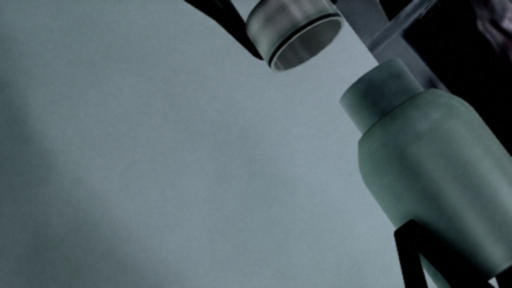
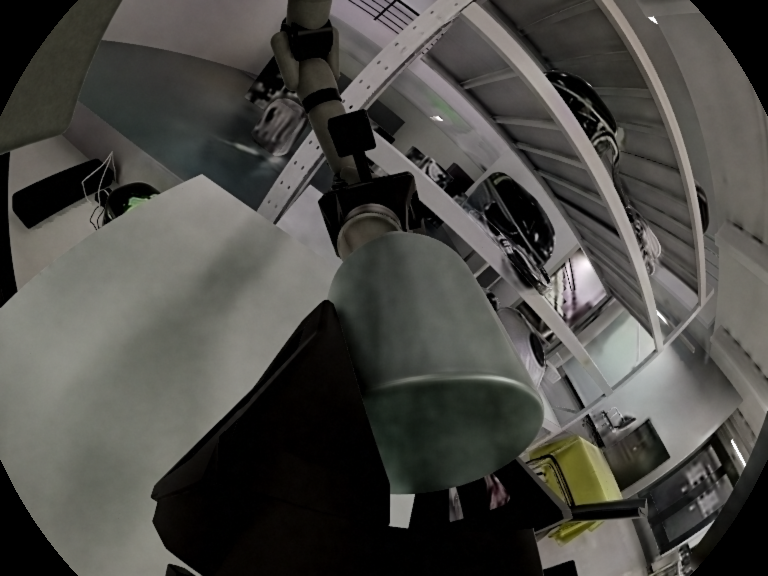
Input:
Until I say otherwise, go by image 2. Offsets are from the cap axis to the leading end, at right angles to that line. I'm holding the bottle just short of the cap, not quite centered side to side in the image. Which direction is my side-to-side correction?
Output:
Leftward.
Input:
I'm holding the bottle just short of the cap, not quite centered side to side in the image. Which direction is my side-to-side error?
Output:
Rightward.
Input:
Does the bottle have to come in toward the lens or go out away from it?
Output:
out
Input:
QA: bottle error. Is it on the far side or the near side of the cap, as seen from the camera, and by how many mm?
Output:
Near side, 4.7 mm
